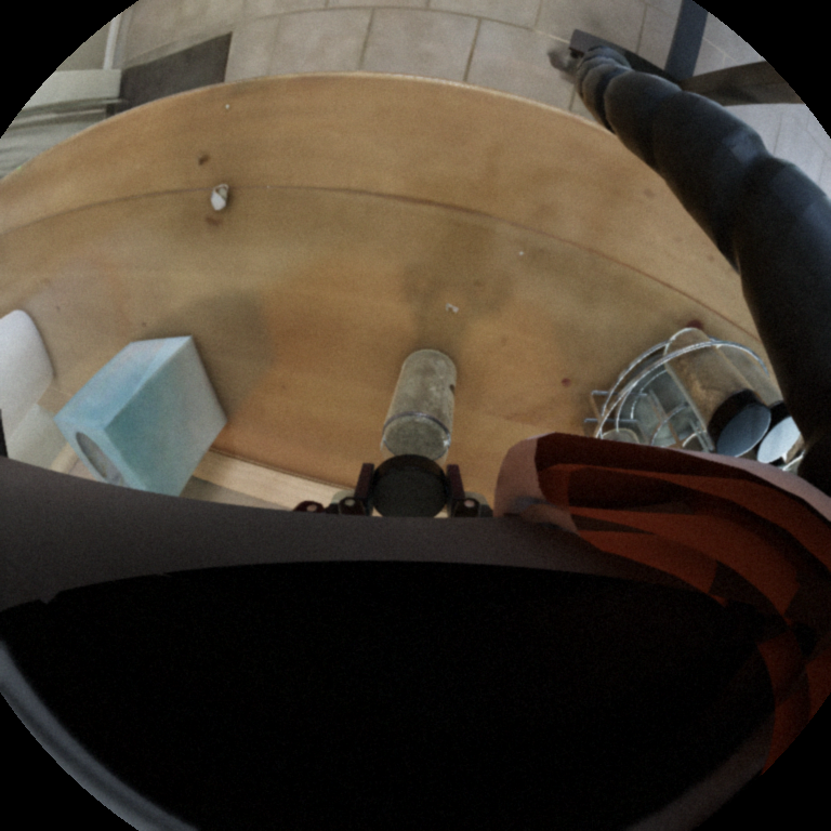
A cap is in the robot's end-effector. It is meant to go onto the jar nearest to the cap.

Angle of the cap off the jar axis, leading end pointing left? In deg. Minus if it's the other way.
8
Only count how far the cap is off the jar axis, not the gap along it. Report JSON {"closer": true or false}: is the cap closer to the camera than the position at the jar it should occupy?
{"closer": false}
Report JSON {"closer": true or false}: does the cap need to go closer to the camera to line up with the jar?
{"closer": true}
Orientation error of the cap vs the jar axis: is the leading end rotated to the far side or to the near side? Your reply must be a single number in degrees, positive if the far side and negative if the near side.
13
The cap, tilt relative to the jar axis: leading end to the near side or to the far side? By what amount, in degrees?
far side, 13°
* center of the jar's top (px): (413, 452)
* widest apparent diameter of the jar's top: 67 px
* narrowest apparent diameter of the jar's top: 46 px
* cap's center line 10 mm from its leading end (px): (409, 495)
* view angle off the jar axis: 47°
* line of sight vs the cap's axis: 41°
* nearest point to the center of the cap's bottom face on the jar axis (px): (409, 470)
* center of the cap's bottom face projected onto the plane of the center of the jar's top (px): (412, 466)
